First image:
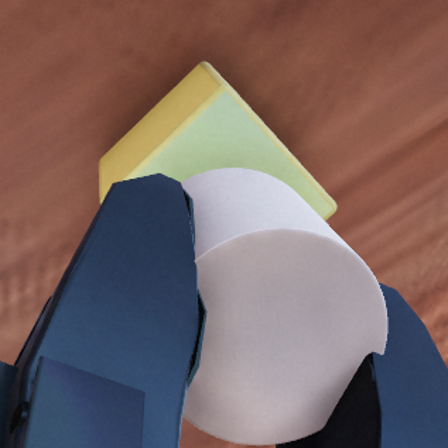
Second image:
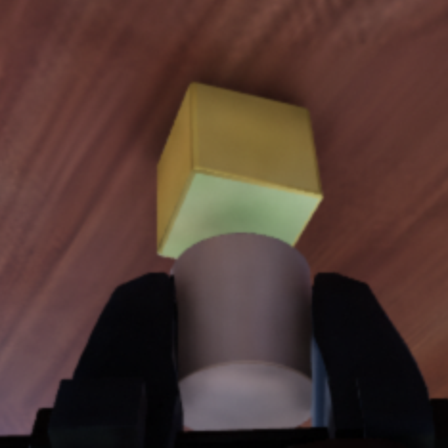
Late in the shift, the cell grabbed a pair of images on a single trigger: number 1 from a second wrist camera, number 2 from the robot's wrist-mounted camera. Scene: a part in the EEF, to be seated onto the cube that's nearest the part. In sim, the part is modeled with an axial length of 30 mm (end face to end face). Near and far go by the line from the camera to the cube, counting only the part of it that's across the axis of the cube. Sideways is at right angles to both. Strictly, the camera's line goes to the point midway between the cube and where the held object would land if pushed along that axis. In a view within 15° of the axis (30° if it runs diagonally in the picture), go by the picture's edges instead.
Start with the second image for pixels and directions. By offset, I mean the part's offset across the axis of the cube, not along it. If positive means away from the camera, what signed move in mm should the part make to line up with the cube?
+4 mm
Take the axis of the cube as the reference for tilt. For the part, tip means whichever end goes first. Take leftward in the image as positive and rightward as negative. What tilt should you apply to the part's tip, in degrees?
2°
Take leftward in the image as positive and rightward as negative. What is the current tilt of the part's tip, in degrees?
-2°
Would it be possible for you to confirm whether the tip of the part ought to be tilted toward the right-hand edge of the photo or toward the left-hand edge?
It ought to be tilted toward the left-hand edge.
